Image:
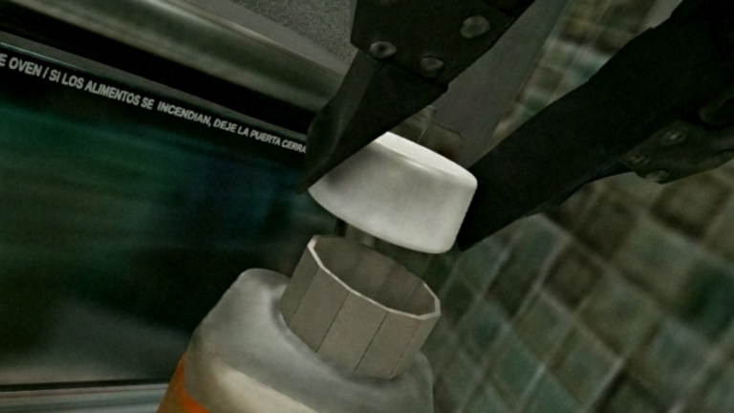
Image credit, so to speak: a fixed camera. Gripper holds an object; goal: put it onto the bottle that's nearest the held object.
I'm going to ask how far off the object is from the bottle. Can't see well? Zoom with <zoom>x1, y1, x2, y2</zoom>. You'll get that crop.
<zoom>230, 90, 540, 400</zoom>
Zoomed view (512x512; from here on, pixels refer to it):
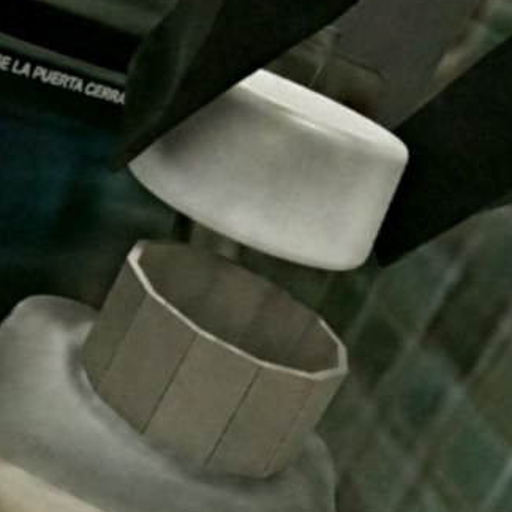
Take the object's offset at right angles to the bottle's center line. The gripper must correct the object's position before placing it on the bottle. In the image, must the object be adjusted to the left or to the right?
To the right
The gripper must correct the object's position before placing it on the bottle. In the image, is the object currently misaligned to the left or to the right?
To the left
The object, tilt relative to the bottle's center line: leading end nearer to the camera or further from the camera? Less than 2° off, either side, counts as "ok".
ok
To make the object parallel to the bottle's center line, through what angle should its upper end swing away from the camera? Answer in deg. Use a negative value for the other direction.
-1
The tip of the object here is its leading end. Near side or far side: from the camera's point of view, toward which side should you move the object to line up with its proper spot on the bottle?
Near side
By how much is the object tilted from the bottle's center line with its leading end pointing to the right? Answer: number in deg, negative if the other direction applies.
4
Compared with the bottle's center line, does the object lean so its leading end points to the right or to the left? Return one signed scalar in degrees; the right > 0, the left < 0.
4
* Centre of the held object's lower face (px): (244, 211)
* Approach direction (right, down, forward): [-0.46, 0.86, 0.24]
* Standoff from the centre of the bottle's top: 8.7 mm
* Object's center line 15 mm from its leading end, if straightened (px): (287, 130)
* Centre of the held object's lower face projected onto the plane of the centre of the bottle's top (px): (220, 256)
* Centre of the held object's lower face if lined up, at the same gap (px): (267, 255)
